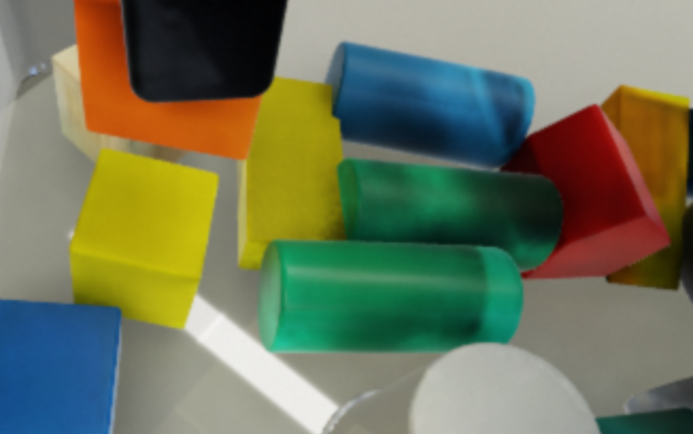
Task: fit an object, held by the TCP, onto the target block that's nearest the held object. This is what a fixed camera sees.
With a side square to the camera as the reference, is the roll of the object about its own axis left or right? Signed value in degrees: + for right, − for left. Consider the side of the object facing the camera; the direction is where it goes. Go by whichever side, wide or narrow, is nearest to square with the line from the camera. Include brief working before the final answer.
Across its bottom, its midline runs from (99, 77) to (252, 108)
Square to the camera, that would run from (99, 80) to (252, 105)
So it's rolled about 3° left
Answer: -3

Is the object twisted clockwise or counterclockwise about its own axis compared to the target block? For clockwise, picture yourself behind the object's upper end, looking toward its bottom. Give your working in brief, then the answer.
Across its bottom, its midline runs from (99, 77) to (252, 108)
Matched to the target block, that would run from (100, 74) to (252, 111)
So it's rolled about 3° counterclockwise
Answer: Counterclockwise

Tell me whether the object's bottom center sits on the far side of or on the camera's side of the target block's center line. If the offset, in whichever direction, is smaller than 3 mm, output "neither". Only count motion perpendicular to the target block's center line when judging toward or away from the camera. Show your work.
Bottom at (177, 93), target block at (148, 208)
Gap along the axis ≈ 27.6 mm
Pushed straight on, it lands at (168, 182)
Its miss has a component of 28.0 px away from the camera
Scale that way ≈ 3.45 px/mm
Offset = 28.0 / 3.45 = 8.1 mm
Answer: Far side
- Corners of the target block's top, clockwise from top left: (100, 143), (220, 171), (200, 277), (66, 249)
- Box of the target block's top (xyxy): [66, 143, 220, 277]
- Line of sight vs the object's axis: 46 degrees
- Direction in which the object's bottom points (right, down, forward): [-0.18, 0.41, 0.90]
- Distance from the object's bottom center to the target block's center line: 9.1 mm
